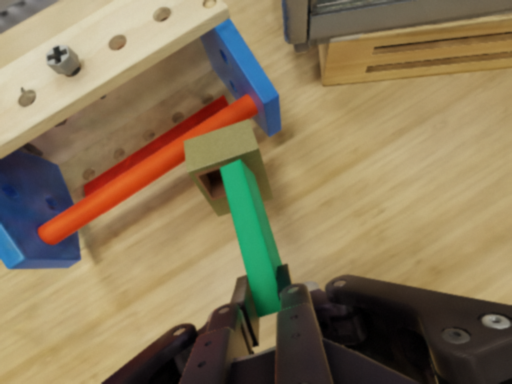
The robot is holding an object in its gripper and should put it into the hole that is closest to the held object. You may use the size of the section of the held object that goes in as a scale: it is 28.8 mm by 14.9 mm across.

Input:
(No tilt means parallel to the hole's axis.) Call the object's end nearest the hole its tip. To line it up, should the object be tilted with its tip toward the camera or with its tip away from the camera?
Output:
Tilt it 14° with its tip away from the camera.
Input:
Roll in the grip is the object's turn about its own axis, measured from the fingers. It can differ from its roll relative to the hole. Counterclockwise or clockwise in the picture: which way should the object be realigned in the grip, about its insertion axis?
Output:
clockwise
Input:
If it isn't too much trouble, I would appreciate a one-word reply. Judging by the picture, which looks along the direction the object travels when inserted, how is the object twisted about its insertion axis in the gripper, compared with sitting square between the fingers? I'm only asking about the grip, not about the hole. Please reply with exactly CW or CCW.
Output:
CCW
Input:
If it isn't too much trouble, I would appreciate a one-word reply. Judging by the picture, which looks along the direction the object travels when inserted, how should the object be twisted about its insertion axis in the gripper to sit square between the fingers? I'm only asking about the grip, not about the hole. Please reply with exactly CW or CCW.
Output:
CW
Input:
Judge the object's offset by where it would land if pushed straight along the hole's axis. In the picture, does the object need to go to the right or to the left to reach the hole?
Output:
It needs to go to the left.
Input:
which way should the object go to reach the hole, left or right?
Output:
left
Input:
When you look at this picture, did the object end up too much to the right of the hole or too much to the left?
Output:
right
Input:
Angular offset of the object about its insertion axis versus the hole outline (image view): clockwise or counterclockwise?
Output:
counterclockwise
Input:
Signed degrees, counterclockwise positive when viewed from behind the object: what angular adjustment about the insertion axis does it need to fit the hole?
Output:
-10
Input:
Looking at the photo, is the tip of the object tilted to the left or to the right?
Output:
To the left.
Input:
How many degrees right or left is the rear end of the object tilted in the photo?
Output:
2° right.
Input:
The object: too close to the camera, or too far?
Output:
Too close
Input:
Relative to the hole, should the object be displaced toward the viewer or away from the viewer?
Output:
Away from the viewer
